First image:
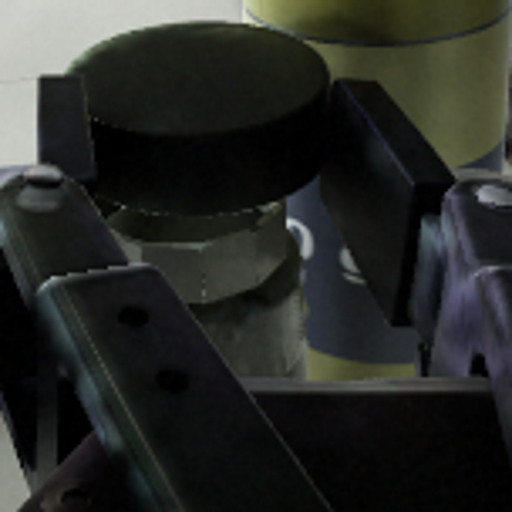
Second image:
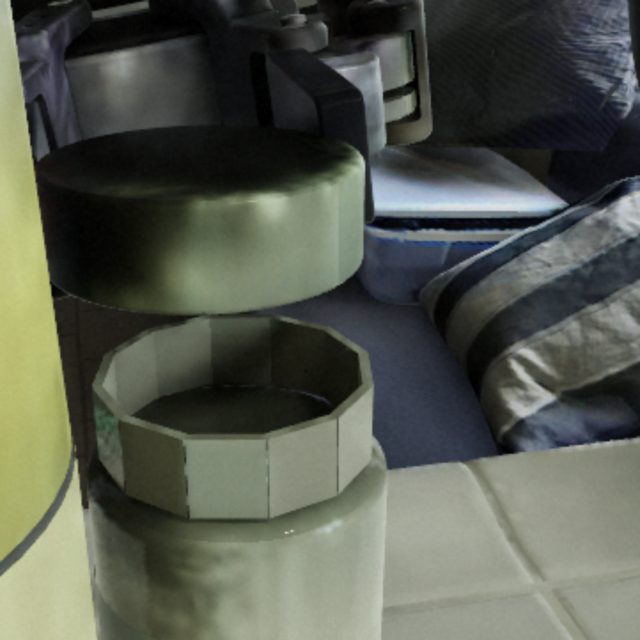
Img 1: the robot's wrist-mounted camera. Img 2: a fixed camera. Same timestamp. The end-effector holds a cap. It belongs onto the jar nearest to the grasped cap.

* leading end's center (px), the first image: [196, 147]
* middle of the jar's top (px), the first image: [181, 188]
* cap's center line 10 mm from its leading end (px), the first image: [192, 94]
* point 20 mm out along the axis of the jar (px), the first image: [174, 90]
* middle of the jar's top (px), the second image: [232, 369]
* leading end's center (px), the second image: [203, 257]
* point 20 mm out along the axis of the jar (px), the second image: [227, 231]
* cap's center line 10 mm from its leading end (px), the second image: [200, 188]
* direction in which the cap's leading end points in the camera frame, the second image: [0.02, 0.93, 0.38]
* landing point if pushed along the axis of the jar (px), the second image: [208, 343]
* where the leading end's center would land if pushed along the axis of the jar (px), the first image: [200, 213]
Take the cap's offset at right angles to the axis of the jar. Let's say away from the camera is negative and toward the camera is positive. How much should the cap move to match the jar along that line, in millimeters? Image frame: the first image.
-8.7 mm
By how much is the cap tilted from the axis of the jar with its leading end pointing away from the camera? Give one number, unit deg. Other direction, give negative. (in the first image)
+1
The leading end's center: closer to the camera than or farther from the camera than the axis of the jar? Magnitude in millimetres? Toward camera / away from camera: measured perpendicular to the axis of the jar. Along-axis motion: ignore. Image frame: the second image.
farther, 8.6 mm
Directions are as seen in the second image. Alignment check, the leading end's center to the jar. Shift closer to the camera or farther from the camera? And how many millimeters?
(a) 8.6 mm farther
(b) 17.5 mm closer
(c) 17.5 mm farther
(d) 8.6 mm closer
d
